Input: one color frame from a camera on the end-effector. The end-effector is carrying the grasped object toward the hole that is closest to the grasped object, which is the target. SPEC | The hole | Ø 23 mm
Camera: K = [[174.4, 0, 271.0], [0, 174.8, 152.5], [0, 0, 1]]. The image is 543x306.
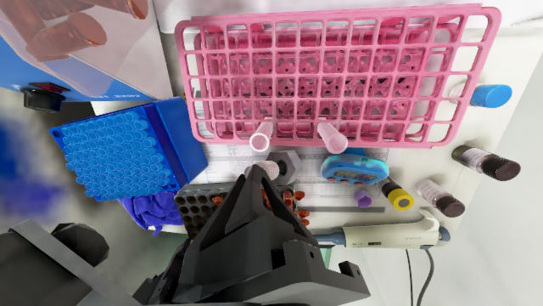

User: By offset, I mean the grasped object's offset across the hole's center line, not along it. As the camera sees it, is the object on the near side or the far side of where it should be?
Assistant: the far side
